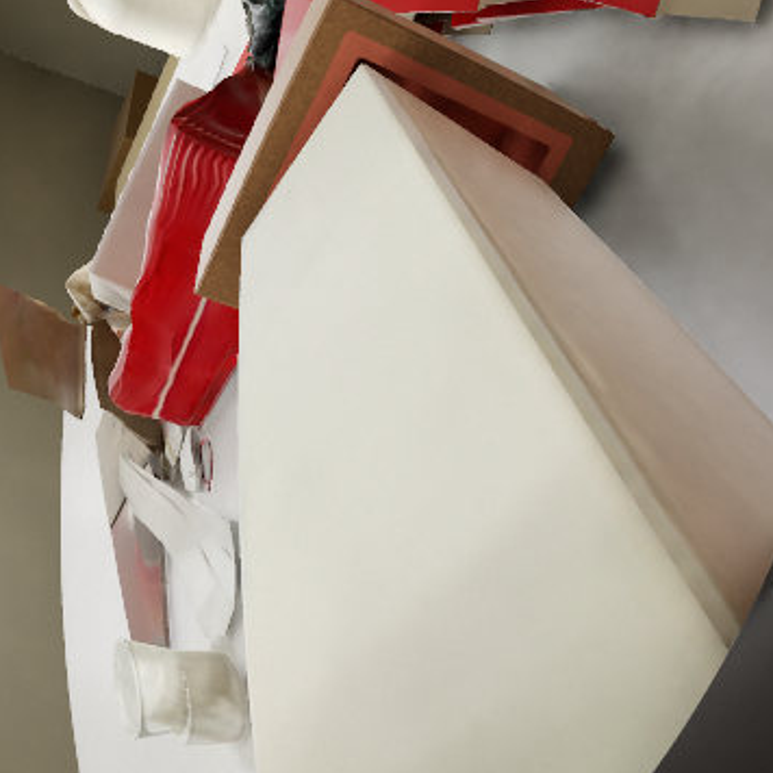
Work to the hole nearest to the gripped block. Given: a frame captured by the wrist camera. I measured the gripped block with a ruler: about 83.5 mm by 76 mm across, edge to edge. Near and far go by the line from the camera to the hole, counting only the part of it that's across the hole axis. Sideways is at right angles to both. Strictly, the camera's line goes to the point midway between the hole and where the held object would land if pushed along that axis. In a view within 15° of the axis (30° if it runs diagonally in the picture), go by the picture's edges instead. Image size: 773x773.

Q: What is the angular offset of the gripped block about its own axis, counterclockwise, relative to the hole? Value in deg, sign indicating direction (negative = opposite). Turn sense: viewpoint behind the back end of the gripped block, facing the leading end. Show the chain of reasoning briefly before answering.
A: Across its leading end, its midline runs from [338, 288] to [459, 125]
Matched to the hole, that would run from [350, 293] to [447, 118]
So it's rolled about 8° clockwise
Answer: -8

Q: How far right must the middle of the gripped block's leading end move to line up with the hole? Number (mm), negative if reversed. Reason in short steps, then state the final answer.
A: Leading end at [396, 211], hole at [413, 193]
Gap along the axis ≈ 13.0 mm
Pushed straight in, it lands at [390, 195]
Its miss has a component of 21.8 px left
Scale that way ≈ 2.66 px/mm
Offset = 21.8 / 2.66 = 8.2 mm
Answer: +8.2

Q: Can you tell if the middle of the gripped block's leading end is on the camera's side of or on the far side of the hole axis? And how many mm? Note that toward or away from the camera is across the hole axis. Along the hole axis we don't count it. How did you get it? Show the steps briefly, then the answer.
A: Leading end at [396, 211], hole at [413, 193]
Gap along the axis ≈ 13.0 mm
Pushed straight in, it lands at [390, 195]
Its miss has a component of 8.1 px towards the camera
Scale that way ≈ 2.34 px/mm
Offset = 8.1 / 2.34 = 3.5 mm
Answer: Camera's side, 3.5 mm

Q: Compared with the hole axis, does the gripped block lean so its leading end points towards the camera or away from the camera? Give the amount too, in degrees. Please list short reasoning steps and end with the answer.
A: Leading end at [396, 211]
50 mm back along its center line: [431, 288]
If it were straight, that would be at [429, 288]
The difference has a component of 1.0 px away from the camera
At about 2.76 px/mm, that's 1.0 / 2.76 = 0.4 mm
Its back end leans asin(0.4 / 50) = 0° that way
Answer: 0°

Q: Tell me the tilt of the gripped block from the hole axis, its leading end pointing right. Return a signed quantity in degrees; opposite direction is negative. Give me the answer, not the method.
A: -1

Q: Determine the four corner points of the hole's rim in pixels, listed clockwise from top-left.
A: [358, 55], [551, 147], [457, 303], [268, 239]

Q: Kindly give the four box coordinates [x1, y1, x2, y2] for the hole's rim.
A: [268, 55, 551, 303]

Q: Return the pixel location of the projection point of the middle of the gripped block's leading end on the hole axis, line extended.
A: [421, 209]
